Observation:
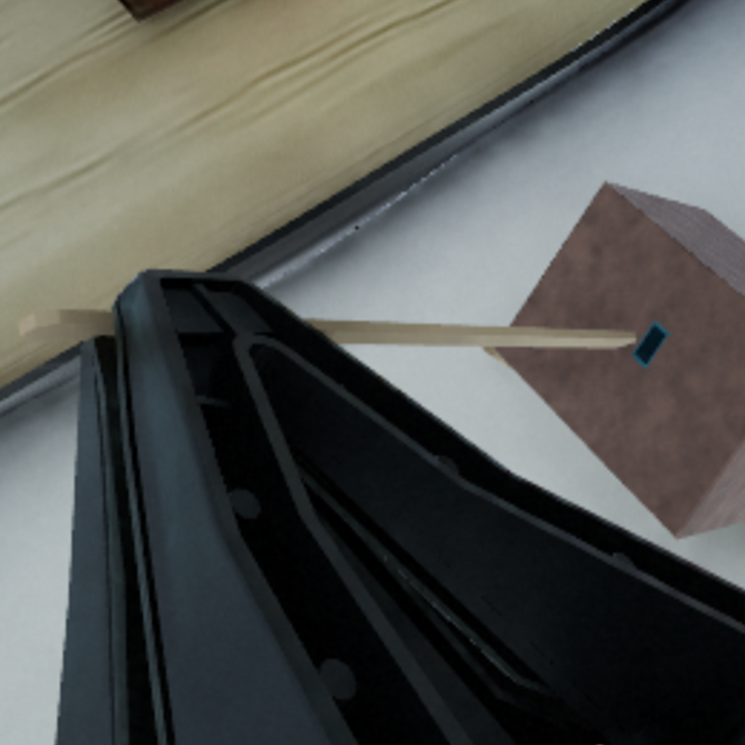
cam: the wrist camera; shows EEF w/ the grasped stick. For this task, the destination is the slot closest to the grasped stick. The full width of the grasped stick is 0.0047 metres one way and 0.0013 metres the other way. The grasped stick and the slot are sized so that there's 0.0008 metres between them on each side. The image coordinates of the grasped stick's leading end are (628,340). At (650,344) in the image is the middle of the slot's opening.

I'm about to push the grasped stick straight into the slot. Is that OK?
Not yet. Twist the grasped stick 34 deg counterclockwise, as seen from its rear end. Then guide it straight in.
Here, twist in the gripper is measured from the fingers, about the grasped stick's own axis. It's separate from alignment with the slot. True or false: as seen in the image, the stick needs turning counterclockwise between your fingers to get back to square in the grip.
True
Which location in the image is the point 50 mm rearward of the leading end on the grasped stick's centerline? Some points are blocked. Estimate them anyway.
(443,335)
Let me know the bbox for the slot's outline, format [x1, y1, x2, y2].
[634, 324, 666, 364]
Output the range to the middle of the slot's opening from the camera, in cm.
20.0 cm
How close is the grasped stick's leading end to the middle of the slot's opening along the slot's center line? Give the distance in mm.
8.7 mm
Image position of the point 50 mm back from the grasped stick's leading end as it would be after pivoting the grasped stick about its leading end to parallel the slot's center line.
(444,330)
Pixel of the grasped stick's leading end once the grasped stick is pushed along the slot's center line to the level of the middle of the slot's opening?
(652,341)
